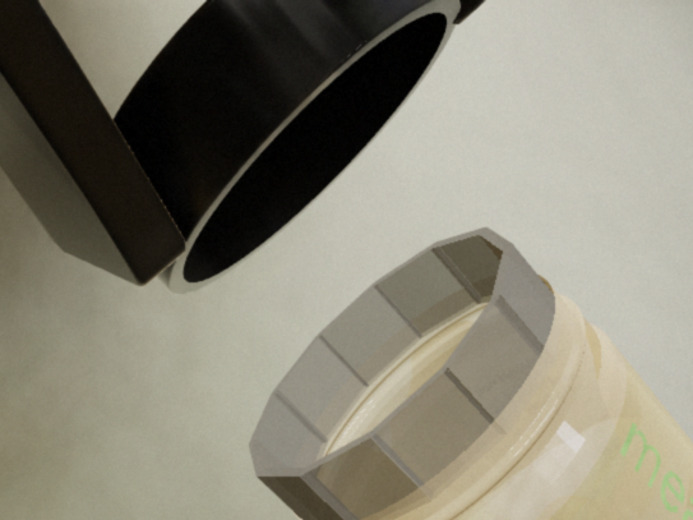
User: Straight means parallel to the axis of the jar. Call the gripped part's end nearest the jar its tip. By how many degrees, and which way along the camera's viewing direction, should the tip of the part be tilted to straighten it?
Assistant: 21° away from the camera

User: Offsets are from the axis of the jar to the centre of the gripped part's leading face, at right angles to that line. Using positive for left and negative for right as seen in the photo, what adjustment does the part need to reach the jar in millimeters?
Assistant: +10.7 mm

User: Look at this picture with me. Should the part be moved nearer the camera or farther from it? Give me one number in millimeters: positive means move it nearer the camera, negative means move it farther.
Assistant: +7.5 mm

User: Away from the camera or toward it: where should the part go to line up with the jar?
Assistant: Toward it
